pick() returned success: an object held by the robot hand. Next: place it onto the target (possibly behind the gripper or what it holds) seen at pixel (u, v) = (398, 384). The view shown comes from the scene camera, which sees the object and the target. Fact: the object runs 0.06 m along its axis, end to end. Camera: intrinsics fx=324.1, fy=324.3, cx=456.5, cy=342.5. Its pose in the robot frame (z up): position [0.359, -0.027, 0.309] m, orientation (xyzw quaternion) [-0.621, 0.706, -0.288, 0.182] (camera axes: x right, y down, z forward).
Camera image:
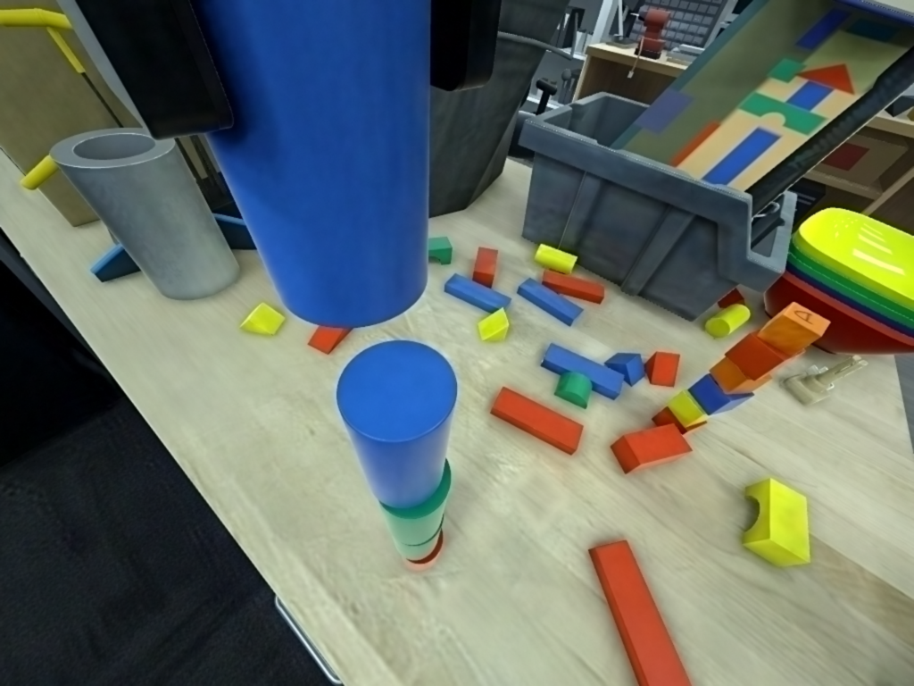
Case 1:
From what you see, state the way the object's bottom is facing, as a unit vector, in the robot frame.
[-0.01, -0.02, -1.00]
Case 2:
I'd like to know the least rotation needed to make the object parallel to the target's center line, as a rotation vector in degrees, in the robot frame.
[1, 0, 0]
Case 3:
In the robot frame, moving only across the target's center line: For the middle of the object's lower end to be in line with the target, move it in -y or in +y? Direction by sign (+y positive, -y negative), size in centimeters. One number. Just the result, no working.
-0.71
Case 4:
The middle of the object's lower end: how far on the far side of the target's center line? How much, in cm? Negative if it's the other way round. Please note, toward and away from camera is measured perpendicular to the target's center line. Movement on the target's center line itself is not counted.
1.17
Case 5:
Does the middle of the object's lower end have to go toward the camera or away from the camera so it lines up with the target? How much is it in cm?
toward, 1.17 cm
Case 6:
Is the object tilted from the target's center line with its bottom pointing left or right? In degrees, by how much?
right, 1 degree
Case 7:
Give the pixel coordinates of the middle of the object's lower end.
x=355, y=276
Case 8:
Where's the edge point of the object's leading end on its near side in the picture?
x=360, y=329
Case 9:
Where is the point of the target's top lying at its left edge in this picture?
x=335, y=394
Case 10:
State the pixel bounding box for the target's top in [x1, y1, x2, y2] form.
[336, 338, 457, 441]
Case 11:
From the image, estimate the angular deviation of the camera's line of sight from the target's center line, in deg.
32 degrees
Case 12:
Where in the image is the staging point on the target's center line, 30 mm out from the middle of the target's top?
x=391, y=292
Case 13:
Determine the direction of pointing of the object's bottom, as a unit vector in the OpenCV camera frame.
[-0.08, 0.64, 0.77]
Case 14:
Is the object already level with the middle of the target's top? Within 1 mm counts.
no
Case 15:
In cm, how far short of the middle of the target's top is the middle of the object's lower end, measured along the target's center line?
2.47 cm
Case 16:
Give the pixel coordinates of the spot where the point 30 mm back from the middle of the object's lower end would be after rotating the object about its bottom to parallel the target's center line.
x=324, y=99
